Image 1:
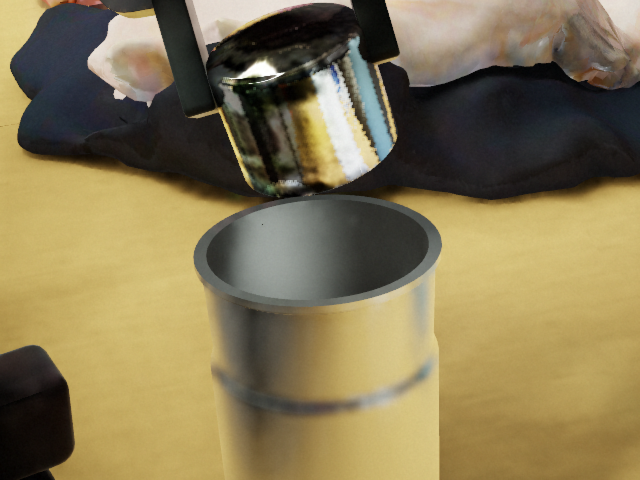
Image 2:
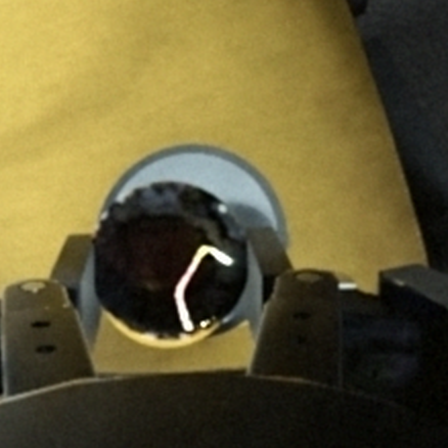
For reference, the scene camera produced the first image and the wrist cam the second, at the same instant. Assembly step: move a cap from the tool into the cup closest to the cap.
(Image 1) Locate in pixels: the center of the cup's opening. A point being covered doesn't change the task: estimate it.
[317, 250]

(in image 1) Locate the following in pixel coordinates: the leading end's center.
[321, 153]

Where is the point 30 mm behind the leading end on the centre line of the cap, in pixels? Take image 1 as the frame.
[280, 40]

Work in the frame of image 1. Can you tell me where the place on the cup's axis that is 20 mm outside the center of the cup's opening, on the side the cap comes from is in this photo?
[312, 171]

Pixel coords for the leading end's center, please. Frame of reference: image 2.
[166, 277]

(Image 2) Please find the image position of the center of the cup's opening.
[189, 240]

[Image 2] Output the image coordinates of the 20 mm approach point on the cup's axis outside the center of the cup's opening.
[175, 233]

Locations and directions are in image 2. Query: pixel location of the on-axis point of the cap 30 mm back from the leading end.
[170, 259]

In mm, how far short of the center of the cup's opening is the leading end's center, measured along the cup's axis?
19.3 mm

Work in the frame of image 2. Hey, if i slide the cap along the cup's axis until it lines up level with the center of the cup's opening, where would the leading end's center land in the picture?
[181, 280]

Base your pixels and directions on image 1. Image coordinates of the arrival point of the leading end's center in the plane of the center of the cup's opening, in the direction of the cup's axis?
[325, 227]

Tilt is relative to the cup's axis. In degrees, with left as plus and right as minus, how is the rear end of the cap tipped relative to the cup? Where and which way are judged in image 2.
-14°

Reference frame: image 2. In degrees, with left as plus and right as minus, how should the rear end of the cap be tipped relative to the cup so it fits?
+14°

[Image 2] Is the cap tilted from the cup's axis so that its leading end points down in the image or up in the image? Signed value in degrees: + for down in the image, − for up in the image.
5

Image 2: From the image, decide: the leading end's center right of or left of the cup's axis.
left

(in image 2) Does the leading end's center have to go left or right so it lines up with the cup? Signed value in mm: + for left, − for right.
-2.6

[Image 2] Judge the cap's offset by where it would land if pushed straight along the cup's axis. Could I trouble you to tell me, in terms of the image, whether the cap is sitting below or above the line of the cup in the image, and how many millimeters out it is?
Below, 11.5 mm

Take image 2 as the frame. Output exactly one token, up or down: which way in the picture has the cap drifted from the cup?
down

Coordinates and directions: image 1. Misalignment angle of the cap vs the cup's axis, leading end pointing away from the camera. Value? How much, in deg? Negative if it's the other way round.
5

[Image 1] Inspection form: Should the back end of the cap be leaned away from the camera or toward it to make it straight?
The back end should be leaned 5° away from the camera.

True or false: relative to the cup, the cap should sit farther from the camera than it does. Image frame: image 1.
False

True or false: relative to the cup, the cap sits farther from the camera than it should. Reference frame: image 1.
True
